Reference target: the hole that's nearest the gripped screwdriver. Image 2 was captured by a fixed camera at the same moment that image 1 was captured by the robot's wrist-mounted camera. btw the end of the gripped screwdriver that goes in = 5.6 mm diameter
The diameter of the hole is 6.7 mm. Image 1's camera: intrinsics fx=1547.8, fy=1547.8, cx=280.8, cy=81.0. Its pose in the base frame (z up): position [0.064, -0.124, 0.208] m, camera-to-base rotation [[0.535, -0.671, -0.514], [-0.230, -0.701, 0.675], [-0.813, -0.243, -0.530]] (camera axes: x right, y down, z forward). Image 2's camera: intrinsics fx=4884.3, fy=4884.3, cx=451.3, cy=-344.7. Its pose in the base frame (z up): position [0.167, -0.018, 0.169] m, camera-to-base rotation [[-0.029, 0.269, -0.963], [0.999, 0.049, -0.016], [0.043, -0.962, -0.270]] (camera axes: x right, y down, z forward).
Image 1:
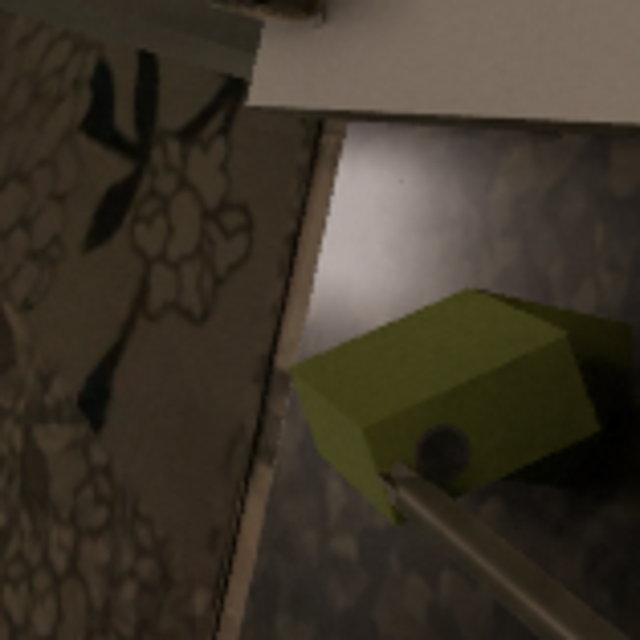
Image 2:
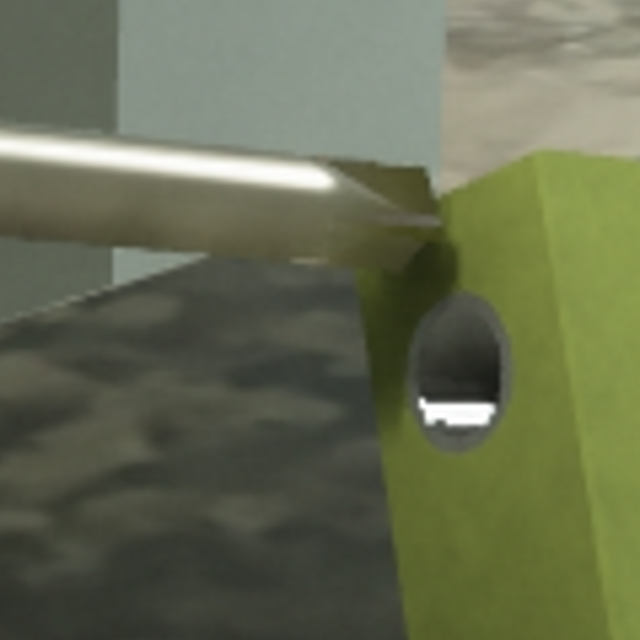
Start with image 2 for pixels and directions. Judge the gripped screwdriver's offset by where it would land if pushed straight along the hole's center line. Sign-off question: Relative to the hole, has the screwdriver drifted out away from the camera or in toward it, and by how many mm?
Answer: Out away from the camera, 3 mm
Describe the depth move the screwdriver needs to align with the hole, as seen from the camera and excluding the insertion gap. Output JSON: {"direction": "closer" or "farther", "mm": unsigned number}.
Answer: {"direction": "closer", "mm": 3}
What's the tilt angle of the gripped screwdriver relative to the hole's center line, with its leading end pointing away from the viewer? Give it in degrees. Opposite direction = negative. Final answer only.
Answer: +1
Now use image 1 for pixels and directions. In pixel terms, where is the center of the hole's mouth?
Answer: (442, 453)
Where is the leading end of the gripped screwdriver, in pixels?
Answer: (391, 477)
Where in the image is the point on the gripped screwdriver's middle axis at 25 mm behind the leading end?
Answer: (460, 535)
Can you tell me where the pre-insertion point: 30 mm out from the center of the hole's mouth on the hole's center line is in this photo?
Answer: (533, 521)
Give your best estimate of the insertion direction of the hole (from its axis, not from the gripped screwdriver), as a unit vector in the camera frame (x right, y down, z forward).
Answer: [-0.26, -0.04, 0.96]
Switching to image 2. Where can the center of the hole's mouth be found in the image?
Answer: (459, 373)
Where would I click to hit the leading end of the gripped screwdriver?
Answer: (428, 220)
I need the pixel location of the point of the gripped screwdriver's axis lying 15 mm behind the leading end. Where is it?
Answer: (209, 199)
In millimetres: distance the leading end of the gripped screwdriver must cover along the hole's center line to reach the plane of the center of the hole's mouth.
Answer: 1 mm
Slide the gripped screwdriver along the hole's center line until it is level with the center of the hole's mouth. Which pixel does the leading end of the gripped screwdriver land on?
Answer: (440, 221)
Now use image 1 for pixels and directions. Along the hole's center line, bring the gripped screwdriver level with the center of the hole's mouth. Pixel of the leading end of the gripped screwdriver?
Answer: (389, 475)
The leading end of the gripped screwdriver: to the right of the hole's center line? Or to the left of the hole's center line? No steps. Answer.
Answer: Left
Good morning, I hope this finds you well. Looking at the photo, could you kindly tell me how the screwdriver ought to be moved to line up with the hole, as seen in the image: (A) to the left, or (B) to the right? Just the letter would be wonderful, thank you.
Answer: B
